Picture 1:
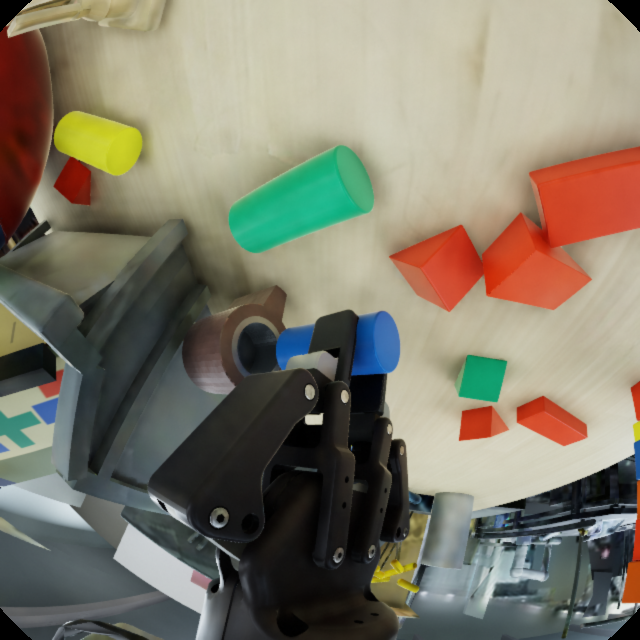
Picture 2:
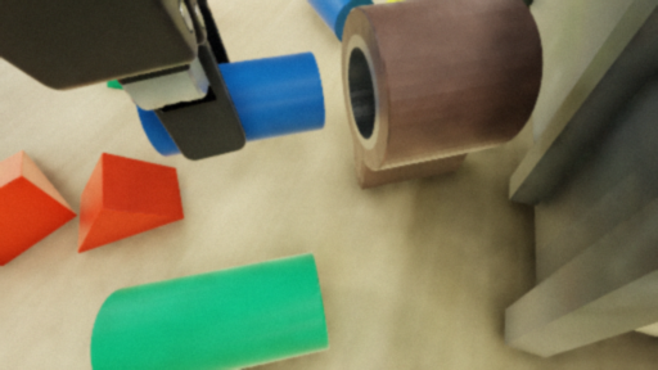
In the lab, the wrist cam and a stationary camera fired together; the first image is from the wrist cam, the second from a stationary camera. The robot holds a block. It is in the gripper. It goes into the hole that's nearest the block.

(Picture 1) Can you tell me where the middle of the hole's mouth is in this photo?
(259, 349)
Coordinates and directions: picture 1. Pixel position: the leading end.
(293, 352)
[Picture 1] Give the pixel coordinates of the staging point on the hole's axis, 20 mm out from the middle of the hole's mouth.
(283, 346)
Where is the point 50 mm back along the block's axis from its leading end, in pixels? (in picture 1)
(368, 343)
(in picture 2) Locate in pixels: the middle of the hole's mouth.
(360, 95)
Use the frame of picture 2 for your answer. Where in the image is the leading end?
(317, 91)
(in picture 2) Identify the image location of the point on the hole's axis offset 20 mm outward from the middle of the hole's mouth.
(304, 104)
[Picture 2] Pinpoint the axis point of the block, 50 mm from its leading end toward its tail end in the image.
(184, 112)
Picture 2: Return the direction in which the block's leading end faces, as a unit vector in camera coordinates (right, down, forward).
[0.97, -0.19, 0.13]
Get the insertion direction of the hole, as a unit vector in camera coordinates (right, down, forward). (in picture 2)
[0.97, -0.19, 0.13]
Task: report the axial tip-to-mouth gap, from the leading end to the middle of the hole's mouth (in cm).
1.27 cm
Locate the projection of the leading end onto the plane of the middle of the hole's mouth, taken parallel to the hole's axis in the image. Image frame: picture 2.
(348, 86)
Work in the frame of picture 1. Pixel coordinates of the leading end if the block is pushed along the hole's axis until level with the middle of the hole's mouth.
(278, 354)
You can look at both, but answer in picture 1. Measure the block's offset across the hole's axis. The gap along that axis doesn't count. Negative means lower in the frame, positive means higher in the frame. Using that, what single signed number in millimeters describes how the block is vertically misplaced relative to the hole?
-4.3 mm
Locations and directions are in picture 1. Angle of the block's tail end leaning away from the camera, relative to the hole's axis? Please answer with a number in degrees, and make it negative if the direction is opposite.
-0.1
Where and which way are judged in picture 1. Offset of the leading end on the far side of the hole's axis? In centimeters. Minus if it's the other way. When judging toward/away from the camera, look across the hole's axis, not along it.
1.50
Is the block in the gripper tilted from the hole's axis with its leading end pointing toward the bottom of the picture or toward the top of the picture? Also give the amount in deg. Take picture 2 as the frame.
Down, 0.2°
